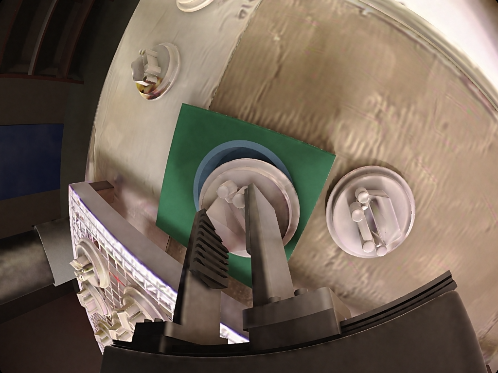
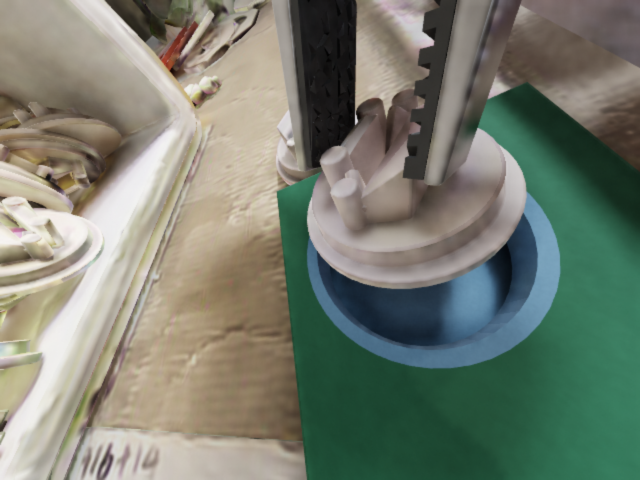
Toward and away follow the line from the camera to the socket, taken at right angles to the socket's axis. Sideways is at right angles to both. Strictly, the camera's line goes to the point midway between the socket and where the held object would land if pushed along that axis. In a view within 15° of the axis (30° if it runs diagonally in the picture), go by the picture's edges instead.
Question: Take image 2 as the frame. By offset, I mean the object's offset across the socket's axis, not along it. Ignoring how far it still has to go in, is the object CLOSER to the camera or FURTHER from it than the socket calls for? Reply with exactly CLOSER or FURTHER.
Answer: FURTHER
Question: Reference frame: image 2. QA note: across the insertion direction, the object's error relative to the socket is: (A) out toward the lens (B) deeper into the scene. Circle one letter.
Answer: B
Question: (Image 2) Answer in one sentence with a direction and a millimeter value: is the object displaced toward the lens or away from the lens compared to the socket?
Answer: It is displaced 12.2 mm away from the lens.
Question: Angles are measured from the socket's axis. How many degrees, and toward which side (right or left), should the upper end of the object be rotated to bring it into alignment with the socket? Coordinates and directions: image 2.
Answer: 4.1° to the right
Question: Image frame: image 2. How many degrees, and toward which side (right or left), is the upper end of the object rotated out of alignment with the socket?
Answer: 4.1° to the left
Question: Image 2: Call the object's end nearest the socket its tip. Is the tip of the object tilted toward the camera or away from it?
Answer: toward
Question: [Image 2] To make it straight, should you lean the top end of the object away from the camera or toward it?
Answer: toward
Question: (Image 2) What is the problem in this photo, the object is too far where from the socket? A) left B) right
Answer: A
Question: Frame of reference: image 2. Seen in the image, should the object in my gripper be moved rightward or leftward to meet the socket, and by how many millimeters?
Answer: Rightward, 3.3 mm
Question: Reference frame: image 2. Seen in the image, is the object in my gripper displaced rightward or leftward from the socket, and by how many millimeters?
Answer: Leftward, 3.3 mm
